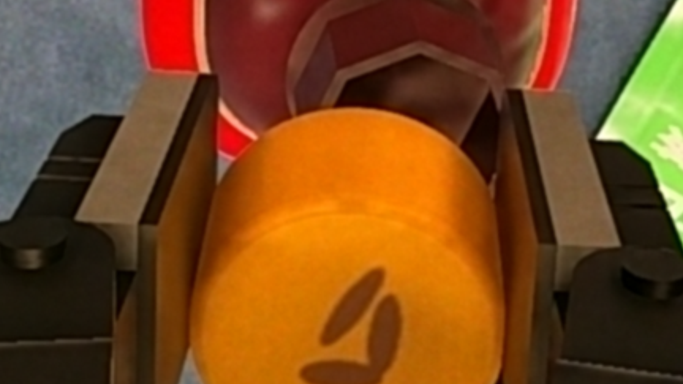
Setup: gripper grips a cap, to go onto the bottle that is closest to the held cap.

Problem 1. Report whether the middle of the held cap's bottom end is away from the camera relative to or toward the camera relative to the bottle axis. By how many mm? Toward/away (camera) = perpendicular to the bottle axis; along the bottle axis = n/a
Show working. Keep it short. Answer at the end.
Leading end at (352, 237), bottle at (413, 144)
Gap along the axis ≈ 12.9 mm
Pushed straight on, it lands at (342, 177)
Its miss has a component of 15.8 px away from the camera
Scale that way ≈ 7.97 px/mm
Offset = 15.8 / 7.97 = 2.0 mm
Final answer: 2.0 mm away

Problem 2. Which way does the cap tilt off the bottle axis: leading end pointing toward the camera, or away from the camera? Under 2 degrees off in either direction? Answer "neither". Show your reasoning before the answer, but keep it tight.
Leading end at (352, 237)
10 mm back along its center line: (350, 293)
If it were straight, that would be at (362, 290)
The difference has a component of 0.0 px toward the camera
At about 8.83 px/mm, that's 0.0 / 8.83 = 0.0 mm
Its tail end leans asin(0.0 / 10) = 0° that way
Final answer: neither

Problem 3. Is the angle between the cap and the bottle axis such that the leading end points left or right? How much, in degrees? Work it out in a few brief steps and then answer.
Leading end at (352, 237)
10 mm back along its center line: (350, 293)
If it were straight, that would be at (362, 290)
The difference has a component of 12.3 px left
At about 10.28 px/mm, that's 12.3 / 10.28 = 1.2 mm
Its tail end leans asin(1.2 / 10) = 7° that way, so its leading end points right
Final answer: 7 degrees right
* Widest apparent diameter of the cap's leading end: 292 px
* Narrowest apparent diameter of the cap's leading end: 252 px
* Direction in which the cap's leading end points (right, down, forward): [-0.01, -0.34, 0.94]
